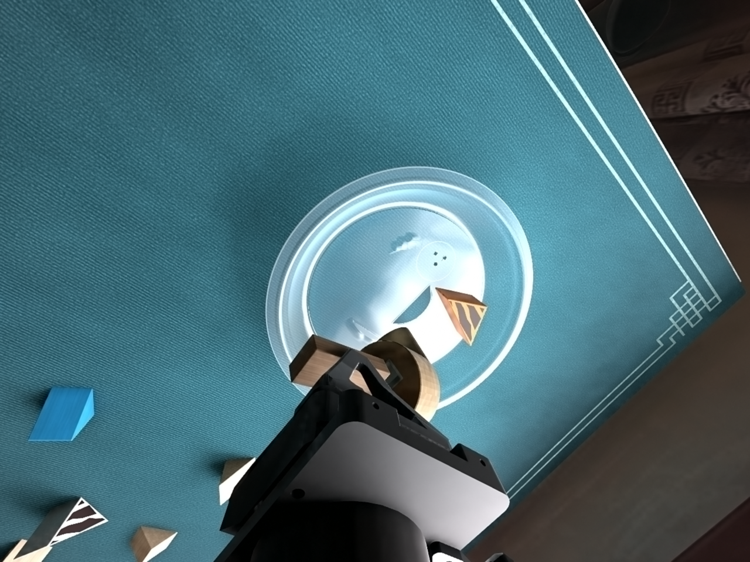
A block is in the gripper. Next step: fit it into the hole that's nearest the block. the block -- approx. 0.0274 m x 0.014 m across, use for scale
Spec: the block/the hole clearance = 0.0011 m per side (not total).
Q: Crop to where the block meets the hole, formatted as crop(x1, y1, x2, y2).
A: crop(250, 290, 430, 470)
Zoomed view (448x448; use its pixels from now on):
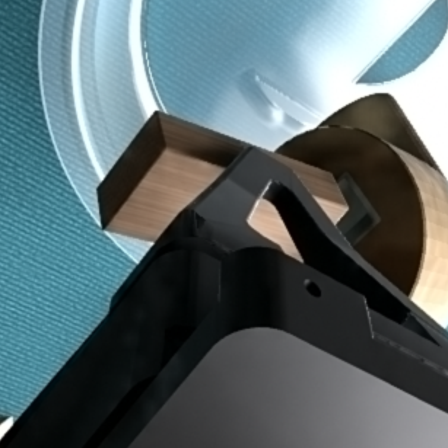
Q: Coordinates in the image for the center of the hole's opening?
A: (322, 233)
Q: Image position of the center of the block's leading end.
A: (311, 224)
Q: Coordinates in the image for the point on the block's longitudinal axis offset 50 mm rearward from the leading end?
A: (160, 178)
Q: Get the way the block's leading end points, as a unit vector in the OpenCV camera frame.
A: [0.73, 0.40, 0.54]
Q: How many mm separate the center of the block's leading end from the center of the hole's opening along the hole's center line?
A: 6.8 mm
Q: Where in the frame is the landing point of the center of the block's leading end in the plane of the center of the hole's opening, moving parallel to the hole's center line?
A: (323, 227)
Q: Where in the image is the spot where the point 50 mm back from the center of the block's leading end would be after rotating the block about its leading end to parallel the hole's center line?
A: (202, 193)
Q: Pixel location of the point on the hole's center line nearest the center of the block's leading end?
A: (310, 230)
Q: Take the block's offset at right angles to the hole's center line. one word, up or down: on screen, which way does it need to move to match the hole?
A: down
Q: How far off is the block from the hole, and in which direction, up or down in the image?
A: 1.6 mm up
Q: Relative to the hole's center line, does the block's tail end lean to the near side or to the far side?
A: far side
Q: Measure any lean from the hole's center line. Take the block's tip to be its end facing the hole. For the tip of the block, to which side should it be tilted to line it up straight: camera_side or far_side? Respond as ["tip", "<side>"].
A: ["tip", "far_side"]
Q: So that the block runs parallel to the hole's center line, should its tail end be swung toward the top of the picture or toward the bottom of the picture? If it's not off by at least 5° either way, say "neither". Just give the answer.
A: neither
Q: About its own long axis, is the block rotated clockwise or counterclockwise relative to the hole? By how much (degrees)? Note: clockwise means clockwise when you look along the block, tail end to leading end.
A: clockwise, 1°
